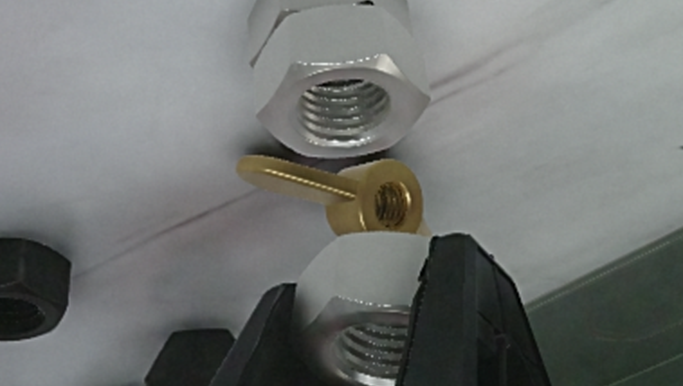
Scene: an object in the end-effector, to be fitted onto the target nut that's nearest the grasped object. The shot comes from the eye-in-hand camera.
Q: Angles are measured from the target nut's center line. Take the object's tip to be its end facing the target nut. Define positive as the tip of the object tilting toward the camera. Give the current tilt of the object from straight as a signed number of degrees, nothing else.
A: -7.1
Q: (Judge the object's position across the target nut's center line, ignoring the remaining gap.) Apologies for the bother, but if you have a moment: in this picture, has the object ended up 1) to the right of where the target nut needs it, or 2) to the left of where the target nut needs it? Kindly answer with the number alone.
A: 1
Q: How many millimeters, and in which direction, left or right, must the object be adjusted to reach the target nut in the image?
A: 3.8 mm, left
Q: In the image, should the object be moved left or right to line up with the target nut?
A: Left
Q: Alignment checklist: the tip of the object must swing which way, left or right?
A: left
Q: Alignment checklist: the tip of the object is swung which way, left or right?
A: right
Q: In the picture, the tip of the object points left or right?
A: right
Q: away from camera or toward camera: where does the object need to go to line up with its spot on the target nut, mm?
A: toward camera, 4.0 mm
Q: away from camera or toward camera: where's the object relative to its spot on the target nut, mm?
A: away from camera, 4.0 mm
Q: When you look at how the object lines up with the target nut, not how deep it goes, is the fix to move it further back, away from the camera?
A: No
